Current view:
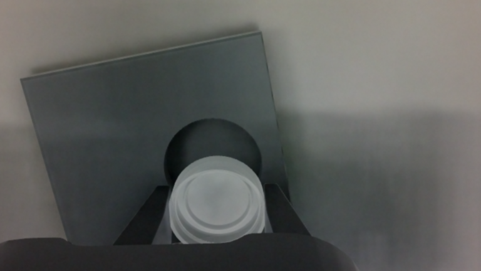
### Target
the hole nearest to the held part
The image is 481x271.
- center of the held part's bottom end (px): (218, 196)
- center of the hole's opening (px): (213, 166)
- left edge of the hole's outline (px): (163, 162)
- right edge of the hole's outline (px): (262, 170)
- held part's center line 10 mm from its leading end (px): (217, 211)
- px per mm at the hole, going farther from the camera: 2.9
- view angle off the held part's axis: 28 deg
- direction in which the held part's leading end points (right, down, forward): [-0.01, -0.37, 0.93]
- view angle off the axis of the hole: 18 deg
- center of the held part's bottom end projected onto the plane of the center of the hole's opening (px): (218, 192)

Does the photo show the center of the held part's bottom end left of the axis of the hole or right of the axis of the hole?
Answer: right

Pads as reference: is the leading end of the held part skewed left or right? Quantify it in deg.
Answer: 0 deg

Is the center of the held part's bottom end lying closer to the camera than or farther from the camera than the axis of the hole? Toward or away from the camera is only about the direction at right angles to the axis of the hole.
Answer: farther

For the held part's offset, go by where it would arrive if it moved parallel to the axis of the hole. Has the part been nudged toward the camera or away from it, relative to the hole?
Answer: Away from it

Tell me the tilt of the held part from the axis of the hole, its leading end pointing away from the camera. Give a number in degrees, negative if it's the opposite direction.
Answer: -8
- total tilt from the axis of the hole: 8 deg
